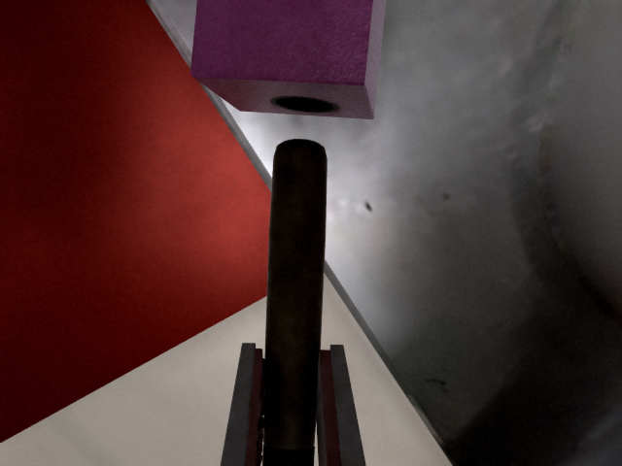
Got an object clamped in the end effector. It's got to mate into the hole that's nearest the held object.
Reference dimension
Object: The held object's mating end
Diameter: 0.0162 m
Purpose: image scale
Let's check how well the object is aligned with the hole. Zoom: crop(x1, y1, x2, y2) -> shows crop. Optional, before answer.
crop(160, 60, 510, 410)
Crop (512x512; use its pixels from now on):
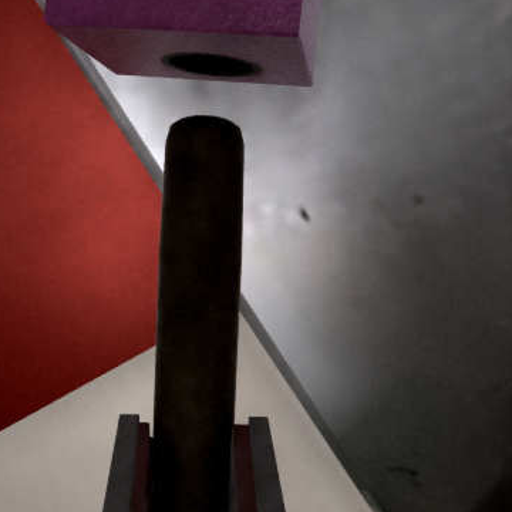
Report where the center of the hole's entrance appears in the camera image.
[211, 65]
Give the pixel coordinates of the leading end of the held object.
[205, 125]
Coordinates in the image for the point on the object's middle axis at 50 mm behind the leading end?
[195, 374]
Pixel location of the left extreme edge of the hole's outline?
[168, 61]
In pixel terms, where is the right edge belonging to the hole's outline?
[254, 70]
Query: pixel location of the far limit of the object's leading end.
[204, 136]
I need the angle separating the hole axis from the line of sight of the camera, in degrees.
78 degrees
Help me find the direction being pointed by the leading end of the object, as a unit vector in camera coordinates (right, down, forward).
[0.03, -0.98, 0.17]
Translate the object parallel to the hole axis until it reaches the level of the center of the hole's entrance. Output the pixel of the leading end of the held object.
[211, 69]
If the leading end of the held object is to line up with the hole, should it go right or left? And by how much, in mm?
0.0 mm
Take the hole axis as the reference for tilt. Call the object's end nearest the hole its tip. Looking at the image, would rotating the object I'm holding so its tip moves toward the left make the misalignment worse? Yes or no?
Yes
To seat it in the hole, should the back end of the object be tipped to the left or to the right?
left
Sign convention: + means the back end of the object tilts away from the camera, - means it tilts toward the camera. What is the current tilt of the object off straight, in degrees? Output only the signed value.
-11
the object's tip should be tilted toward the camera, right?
yes
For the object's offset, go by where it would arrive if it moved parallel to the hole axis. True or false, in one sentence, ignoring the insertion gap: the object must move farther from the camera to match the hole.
False, it must not move farther from the camera.
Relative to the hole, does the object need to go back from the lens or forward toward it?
Forward toward the lens, 3.3 mm.
